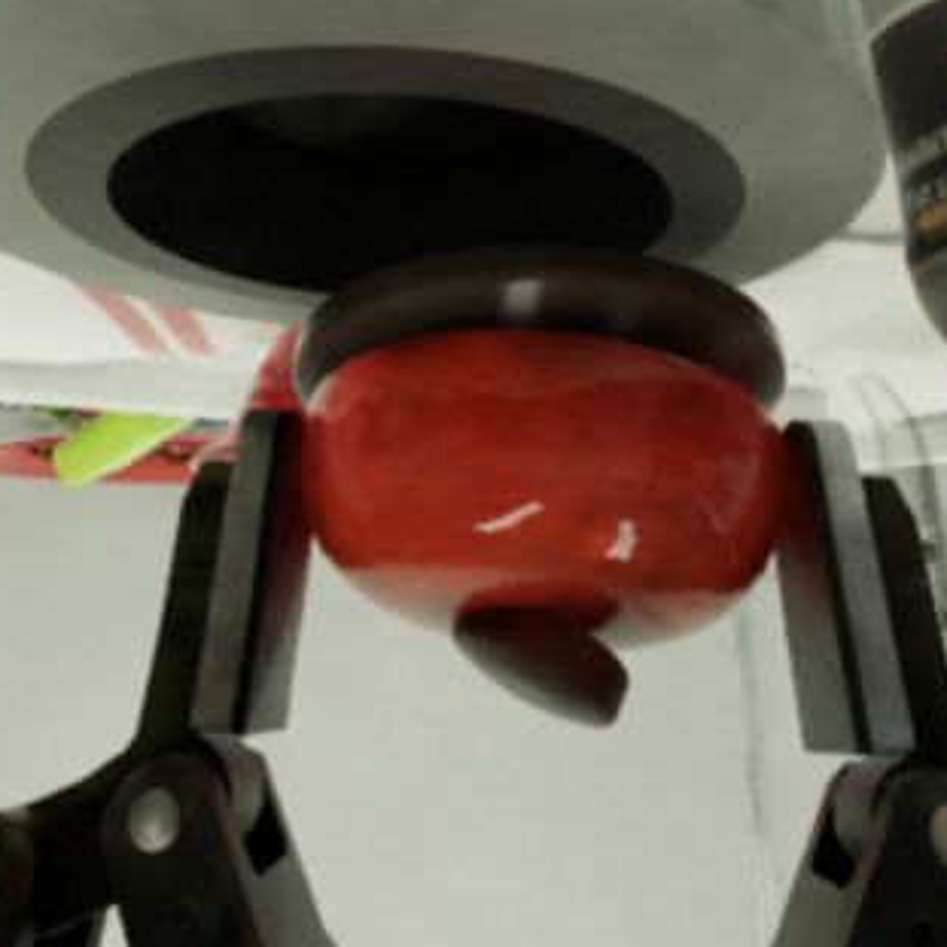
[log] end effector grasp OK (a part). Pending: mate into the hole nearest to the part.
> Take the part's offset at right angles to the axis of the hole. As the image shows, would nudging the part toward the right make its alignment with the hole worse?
Yes

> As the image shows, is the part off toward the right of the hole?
Yes

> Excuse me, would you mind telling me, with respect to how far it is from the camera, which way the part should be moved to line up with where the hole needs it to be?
Nearer the camera

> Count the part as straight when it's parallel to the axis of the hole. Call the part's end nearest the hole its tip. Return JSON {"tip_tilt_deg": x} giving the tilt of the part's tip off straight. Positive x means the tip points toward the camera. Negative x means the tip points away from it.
{"tip_tilt_deg": -13}

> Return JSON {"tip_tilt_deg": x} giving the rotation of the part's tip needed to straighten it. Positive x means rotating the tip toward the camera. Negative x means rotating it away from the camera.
{"tip_tilt_deg": 13}
